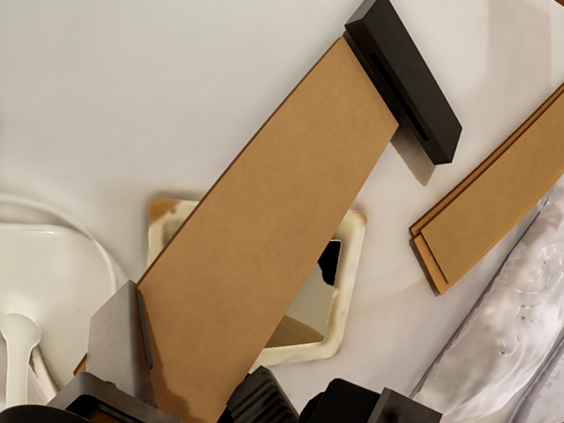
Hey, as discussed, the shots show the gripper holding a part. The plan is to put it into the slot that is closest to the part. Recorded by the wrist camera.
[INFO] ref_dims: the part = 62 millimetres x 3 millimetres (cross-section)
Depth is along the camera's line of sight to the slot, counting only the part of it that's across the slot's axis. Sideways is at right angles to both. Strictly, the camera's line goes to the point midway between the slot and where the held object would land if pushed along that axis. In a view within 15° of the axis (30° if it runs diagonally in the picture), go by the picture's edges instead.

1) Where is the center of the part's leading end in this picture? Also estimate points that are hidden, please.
(370, 83)
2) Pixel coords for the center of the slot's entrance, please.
(401, 99)
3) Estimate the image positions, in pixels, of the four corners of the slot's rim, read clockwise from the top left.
(369, 54), (374, 52), (429, 140), (424, 141)
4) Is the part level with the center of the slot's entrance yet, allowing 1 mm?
Yes
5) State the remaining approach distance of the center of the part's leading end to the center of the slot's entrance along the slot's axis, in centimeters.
0.07 cm
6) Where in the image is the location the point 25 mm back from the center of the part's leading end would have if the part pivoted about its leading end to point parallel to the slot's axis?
(352, 114)
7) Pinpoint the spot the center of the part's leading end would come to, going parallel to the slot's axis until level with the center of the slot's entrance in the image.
(370, 82)
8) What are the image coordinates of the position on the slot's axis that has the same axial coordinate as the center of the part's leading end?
(400, 100)
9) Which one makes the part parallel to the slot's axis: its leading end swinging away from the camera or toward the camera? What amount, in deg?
Away, 5 deg
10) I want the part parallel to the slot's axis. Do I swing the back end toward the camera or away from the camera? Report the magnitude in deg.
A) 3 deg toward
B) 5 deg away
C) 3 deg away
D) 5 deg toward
D
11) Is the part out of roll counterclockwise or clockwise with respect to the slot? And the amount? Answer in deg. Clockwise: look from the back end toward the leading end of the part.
Clockwise, 1 deg
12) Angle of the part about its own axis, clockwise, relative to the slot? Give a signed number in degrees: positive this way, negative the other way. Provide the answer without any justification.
+1
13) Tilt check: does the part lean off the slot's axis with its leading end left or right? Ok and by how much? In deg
Right, 4 deg
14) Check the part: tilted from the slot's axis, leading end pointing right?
Yes
